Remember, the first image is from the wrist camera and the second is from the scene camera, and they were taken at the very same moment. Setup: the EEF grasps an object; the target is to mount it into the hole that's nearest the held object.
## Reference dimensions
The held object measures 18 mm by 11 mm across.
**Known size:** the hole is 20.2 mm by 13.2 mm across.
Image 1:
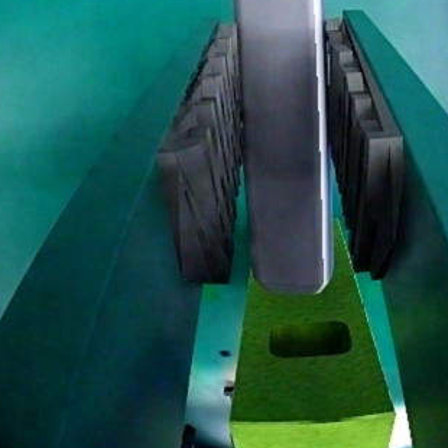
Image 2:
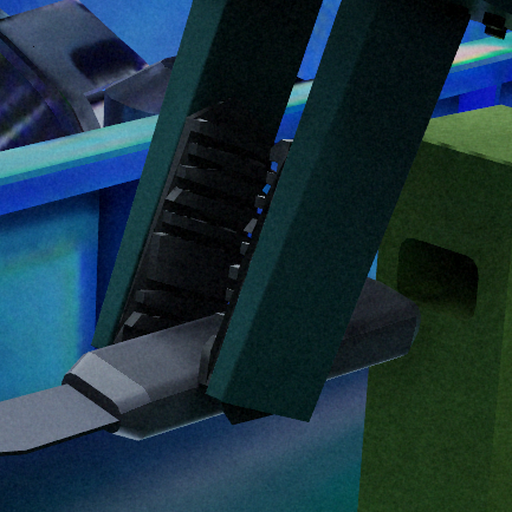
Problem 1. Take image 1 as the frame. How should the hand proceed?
Roll the object 11 degrees anticlockwise, as seen from its back end. Move the object 3.3 mm to the right and 2.1 mm nearer to the camera. Then slide it straight in.

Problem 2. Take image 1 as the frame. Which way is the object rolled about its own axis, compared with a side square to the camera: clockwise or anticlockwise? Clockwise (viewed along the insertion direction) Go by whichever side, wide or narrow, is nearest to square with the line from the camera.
clockwise

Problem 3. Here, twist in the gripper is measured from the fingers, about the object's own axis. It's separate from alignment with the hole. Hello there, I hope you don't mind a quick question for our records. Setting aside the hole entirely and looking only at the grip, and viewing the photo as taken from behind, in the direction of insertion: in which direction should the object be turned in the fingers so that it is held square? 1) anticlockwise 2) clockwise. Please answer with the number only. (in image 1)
1

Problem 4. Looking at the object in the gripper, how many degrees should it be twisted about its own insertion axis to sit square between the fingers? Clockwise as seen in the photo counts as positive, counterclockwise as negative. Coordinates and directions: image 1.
-10°
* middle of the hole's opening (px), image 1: (310, 338)
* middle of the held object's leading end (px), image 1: (294, 284)
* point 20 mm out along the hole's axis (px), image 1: (308, 276)
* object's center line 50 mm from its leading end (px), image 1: (283, 69)
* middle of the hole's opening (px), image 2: (436, 279)
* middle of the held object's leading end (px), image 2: (392, 310)
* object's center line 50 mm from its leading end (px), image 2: (202, 368)
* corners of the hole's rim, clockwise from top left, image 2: (400, 234), (480, 259), (474, 325), (395, 297)
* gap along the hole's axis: 16.5 mm
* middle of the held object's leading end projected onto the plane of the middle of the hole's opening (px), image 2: (448, 294)
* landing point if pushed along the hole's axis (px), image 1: (296, 334)
